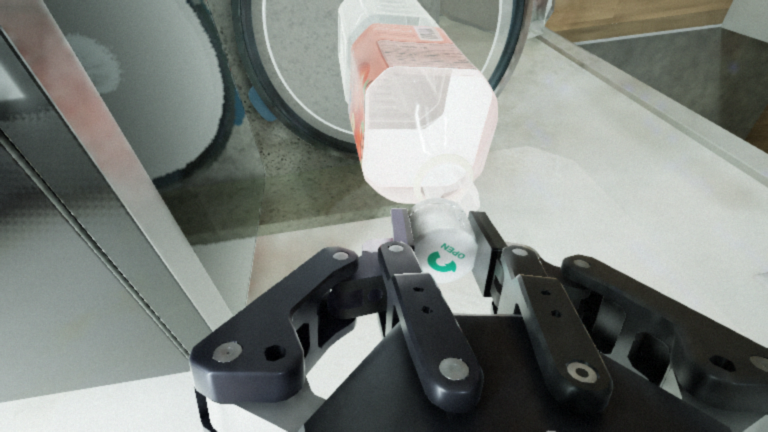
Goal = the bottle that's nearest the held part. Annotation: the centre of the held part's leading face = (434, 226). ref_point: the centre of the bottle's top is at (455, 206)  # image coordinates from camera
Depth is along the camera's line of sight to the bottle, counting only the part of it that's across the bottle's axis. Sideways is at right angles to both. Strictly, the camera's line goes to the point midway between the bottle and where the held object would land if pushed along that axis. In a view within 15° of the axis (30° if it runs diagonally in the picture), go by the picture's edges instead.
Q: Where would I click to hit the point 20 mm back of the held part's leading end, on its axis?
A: (440, 252)
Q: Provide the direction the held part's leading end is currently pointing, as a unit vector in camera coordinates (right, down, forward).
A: [-0.01, -0.53, 0.85]
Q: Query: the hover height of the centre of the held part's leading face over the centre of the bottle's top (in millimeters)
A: 9.6 mm
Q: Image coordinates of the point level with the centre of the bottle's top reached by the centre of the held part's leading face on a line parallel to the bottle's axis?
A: (429, 213)
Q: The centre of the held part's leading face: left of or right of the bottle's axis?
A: Left
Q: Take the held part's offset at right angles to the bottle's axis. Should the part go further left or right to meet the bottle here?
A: right
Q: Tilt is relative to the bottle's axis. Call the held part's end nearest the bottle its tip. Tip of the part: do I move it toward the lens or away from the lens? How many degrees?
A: Toward the lens, 11°
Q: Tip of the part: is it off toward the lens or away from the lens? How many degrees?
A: Away from the lens, 11°
